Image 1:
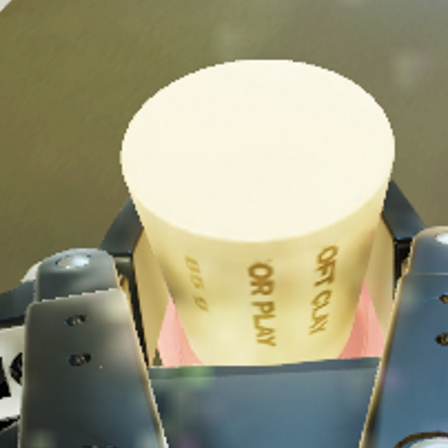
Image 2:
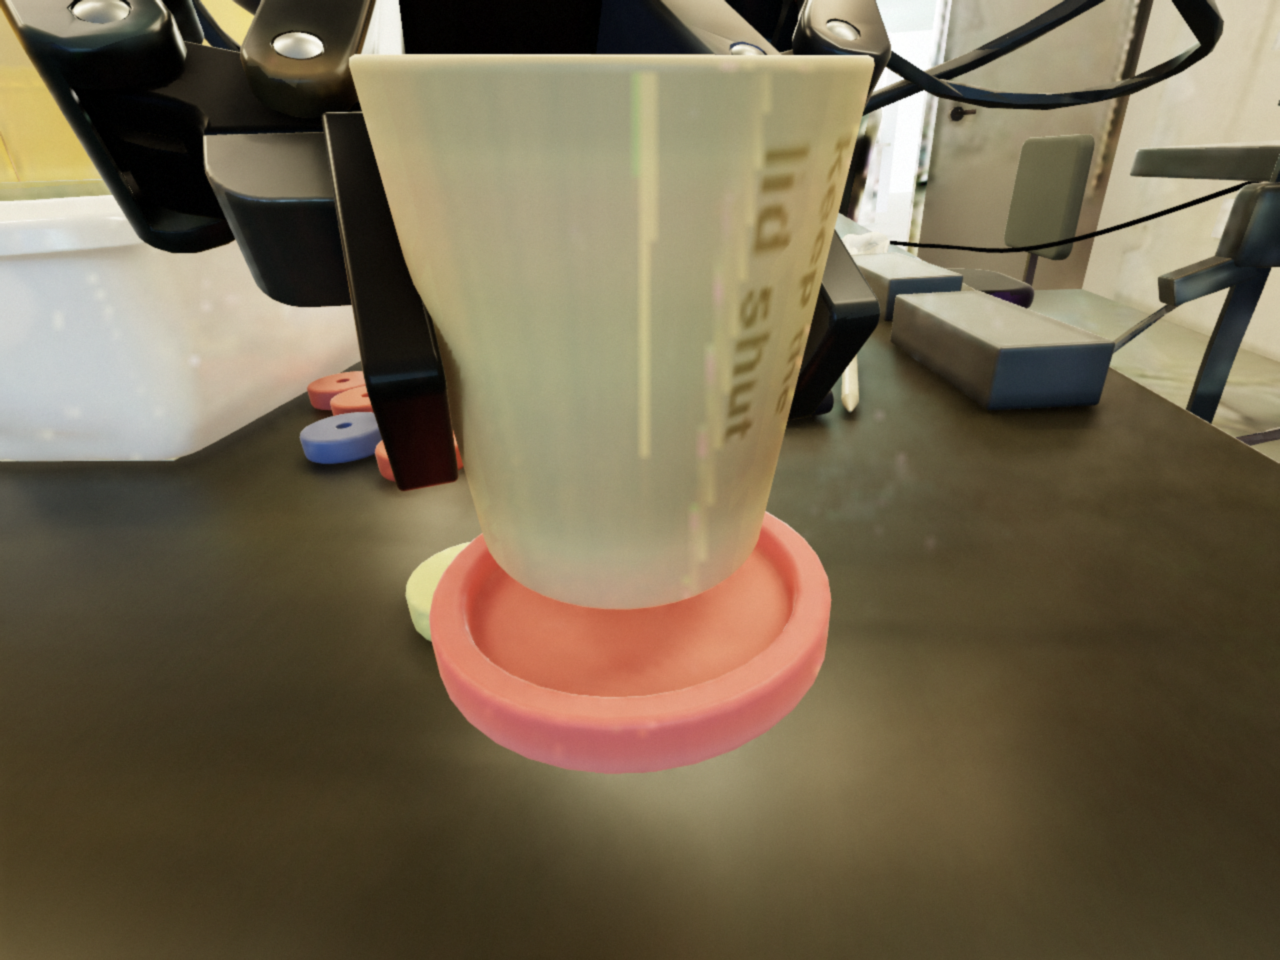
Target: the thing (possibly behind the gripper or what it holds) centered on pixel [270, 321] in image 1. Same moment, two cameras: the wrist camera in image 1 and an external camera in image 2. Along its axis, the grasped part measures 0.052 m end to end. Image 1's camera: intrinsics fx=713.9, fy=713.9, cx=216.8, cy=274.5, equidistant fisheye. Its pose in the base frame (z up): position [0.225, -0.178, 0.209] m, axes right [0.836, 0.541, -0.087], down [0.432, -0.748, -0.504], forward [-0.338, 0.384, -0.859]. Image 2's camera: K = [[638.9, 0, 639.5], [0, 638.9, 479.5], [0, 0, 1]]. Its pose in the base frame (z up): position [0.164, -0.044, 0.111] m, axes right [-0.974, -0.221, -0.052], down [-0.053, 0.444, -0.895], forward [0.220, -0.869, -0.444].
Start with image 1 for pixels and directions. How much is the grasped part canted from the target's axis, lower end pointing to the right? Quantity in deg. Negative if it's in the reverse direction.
0
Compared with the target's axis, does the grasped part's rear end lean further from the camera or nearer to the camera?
further
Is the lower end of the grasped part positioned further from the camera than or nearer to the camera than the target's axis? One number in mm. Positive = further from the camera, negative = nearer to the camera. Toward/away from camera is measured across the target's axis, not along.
-2.5
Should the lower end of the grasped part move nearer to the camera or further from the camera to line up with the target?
further
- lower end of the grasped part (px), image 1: x=268, y=315
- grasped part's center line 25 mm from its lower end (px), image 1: x=263, y=242
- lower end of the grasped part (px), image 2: x=622, y=513
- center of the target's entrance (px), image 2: x=628, y=572
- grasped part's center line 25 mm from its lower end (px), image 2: x=619, y=339
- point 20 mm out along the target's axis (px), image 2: x=619, y=439
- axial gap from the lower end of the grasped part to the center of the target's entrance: 8.0 mm
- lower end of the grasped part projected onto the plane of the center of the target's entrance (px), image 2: x=626, y=562
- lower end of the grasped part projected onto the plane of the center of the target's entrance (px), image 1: x=269, y=331
